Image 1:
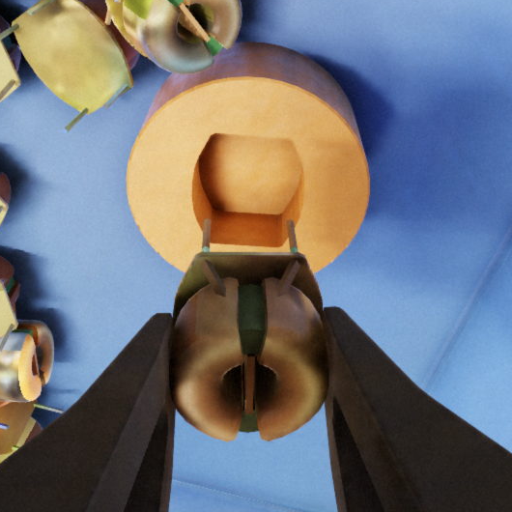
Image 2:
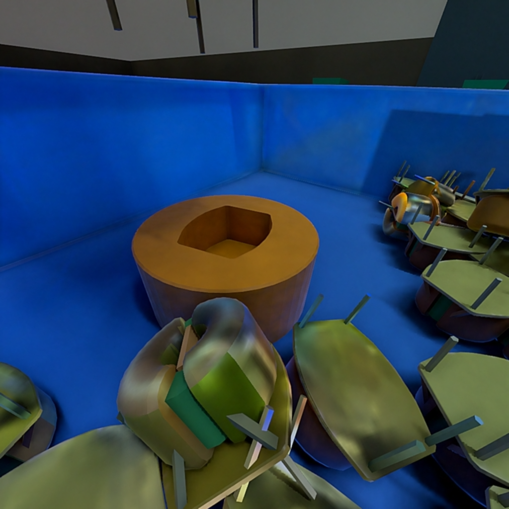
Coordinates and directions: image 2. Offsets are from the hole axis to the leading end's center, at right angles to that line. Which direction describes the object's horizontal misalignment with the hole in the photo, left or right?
Left
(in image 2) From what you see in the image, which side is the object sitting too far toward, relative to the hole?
The left
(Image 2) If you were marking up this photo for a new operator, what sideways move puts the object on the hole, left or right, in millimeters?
Right, 5 mm
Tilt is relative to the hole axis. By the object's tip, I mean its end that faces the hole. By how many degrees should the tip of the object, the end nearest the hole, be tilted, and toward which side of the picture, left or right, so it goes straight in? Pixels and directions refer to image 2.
3° to the left
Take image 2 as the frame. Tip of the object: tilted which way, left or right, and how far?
3° to the right
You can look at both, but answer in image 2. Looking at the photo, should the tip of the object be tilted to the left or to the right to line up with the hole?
To the left.
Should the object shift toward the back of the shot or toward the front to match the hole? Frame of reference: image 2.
Toward the back
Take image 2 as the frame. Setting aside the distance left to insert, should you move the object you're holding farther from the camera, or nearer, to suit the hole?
Farther
